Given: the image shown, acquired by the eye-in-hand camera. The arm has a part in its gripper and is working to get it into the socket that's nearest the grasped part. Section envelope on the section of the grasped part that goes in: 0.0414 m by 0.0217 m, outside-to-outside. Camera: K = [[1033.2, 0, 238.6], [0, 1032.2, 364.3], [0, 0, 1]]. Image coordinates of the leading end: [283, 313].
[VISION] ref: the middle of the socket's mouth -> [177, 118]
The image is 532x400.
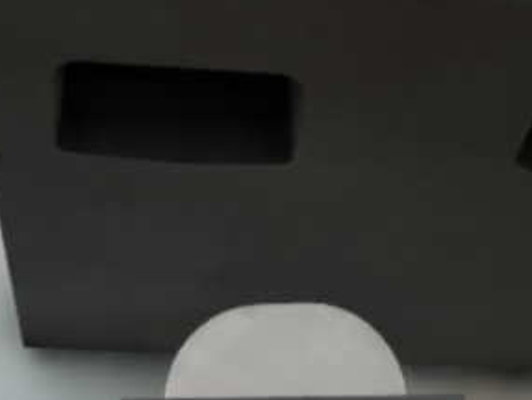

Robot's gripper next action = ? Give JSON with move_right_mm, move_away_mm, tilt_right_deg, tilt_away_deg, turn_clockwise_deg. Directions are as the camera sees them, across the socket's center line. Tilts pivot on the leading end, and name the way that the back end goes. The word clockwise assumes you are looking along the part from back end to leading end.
{"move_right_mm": -19.6, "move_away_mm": -14.3, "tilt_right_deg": -1, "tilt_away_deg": -15, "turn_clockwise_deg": 10}
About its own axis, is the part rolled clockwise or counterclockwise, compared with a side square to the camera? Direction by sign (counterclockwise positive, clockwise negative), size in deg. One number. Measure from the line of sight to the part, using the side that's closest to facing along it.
+2
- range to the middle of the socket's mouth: 19.6 cm
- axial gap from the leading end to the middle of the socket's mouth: 33.2 mm
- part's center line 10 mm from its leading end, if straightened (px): [284, 362]
